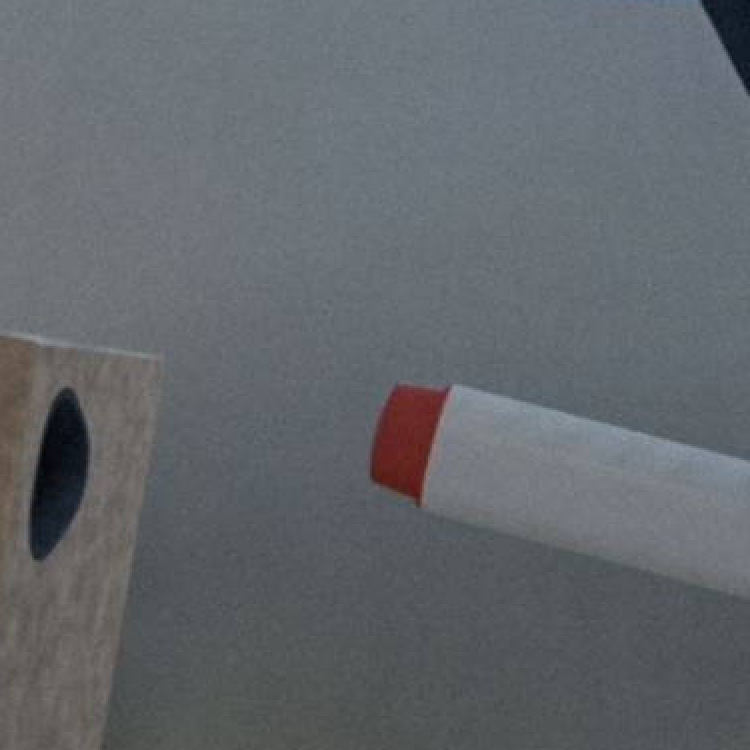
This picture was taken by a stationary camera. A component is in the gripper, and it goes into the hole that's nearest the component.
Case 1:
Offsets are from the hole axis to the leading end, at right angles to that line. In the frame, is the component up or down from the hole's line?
It's up from the line in the frame.
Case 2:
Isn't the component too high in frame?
Yes
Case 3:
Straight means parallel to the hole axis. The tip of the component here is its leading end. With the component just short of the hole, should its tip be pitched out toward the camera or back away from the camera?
Back away from the camera
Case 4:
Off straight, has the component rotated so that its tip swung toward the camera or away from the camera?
Toward the camera
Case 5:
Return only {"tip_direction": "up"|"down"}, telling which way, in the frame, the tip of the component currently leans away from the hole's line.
{"tip_direction": "up"}
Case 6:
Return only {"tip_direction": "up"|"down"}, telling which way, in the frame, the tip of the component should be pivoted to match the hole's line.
{"tip_direction": "down"}
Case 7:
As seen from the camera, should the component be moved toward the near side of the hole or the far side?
near
